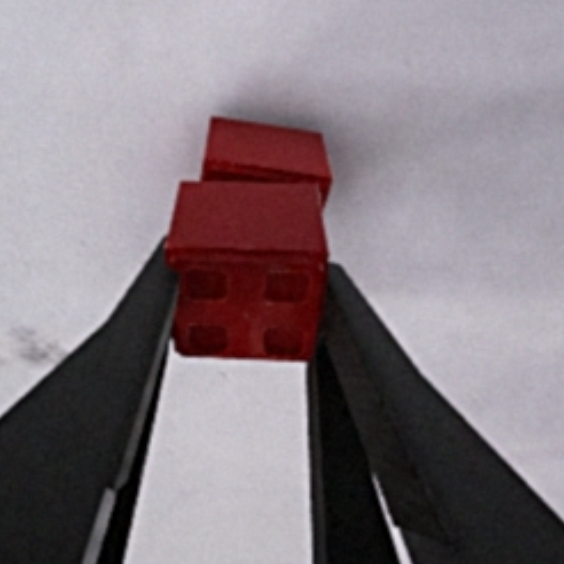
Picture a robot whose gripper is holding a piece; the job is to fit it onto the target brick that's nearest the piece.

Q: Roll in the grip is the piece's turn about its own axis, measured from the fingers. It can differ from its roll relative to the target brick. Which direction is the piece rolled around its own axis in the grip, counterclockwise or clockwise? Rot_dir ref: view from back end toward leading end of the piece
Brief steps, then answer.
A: Across its leading end, its midline runs from [182, 232] to [313, 236]
Square in the fingers, that would run from [182, 224] to [311, 243]
So it's rolled about 9° counterclockwise
Answer: counterclockwise
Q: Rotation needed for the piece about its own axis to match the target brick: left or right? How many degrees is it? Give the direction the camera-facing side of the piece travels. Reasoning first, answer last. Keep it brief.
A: Across its leading end, its midline runs from [182, 232] to [313, 236]
Matched to the target brick, that would run from [182, 224] to [311, 244]
So it's rolled about 9° left
Answer: right, 9°
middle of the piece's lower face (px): [247, 234]
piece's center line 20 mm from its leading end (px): [245, 310]
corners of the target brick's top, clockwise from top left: [207, 167], [329, 186], [302, 274], [192, 257]
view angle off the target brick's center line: 43°
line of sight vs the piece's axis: 45°
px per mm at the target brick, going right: 4.1
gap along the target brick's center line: 3.4 mm
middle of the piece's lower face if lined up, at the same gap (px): [257, 234]
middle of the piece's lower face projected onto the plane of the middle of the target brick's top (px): [247, 223]
